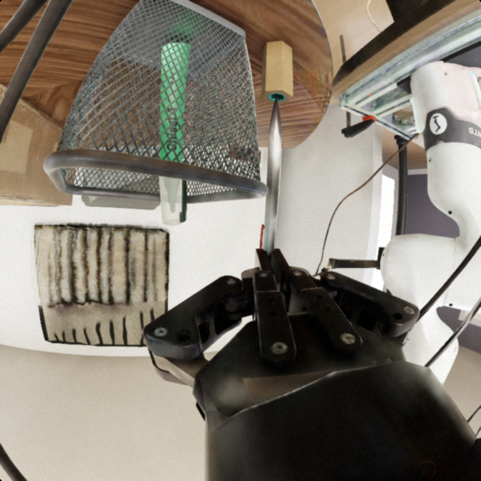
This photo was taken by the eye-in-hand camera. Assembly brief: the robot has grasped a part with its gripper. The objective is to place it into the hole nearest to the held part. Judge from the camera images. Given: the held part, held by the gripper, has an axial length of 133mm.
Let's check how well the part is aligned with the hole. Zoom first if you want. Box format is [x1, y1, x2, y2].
[220, 60, 320, 160]
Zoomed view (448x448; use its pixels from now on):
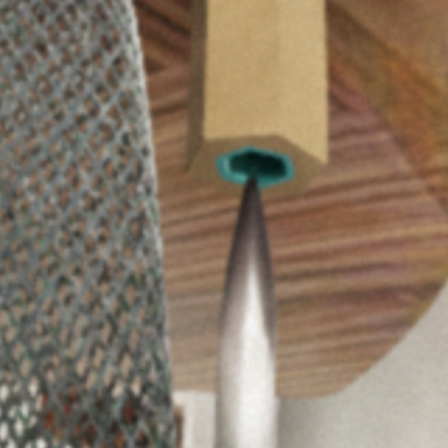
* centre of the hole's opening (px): (255, 168)
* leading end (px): (252, 178)
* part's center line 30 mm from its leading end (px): (245, 384)
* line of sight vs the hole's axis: 59 degrees
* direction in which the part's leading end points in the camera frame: [0.02, -0.92, -0.40]
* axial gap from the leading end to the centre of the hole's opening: 1.7 mm
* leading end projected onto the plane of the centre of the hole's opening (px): (252, 168)
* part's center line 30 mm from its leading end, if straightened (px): (246, 371)

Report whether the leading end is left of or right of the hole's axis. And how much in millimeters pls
left, 0.4 mm

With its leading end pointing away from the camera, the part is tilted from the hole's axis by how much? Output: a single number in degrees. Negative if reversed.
-19

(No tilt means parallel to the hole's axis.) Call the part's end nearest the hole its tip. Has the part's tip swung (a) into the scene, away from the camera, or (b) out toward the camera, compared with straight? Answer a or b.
b

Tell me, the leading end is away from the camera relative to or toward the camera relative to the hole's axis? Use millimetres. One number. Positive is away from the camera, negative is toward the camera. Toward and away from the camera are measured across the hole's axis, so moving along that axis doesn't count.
0.1
